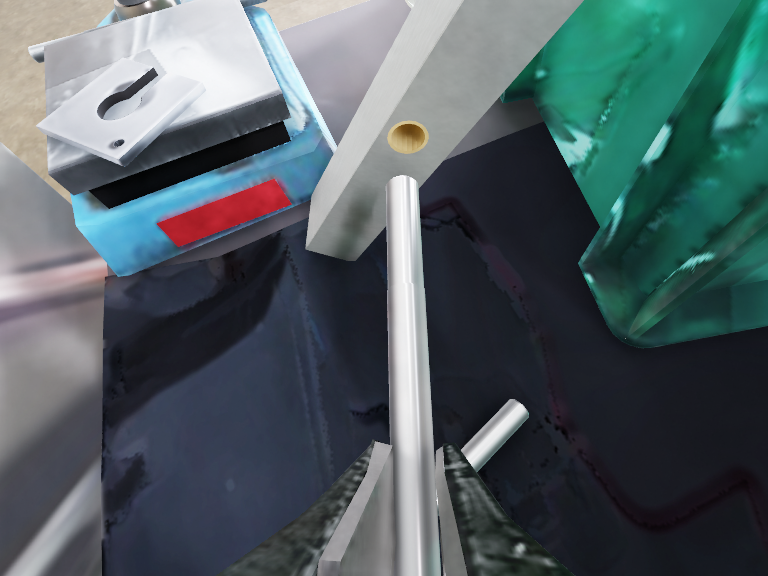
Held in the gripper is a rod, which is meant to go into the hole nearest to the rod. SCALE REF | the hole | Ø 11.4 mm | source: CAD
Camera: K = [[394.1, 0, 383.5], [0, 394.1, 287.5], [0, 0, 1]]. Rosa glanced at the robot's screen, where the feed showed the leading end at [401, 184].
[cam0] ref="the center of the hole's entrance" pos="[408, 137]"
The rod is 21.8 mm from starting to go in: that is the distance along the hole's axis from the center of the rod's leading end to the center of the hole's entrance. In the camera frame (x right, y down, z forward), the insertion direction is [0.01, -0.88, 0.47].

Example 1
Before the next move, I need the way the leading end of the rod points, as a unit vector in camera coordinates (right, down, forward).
[-0.01, -0.93, 0.37]

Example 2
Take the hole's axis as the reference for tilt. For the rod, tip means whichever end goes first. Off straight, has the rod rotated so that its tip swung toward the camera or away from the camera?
Toward the camera

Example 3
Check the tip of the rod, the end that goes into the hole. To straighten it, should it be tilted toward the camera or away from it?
Away from it

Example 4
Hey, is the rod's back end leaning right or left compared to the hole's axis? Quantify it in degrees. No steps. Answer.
Right, 1°

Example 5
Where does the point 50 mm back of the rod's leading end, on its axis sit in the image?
[408, 343]

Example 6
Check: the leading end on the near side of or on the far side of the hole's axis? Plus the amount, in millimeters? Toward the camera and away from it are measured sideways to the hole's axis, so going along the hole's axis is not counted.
Near side, 2 mm

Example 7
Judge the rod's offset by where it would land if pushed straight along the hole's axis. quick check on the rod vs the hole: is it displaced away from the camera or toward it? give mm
toward the camera, 2 mm

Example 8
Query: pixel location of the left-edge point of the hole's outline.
[390, 138]

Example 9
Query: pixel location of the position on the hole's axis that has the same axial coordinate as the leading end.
[409, 187]

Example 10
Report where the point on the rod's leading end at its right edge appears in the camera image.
[418, 183]

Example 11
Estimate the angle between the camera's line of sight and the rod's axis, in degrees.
54°
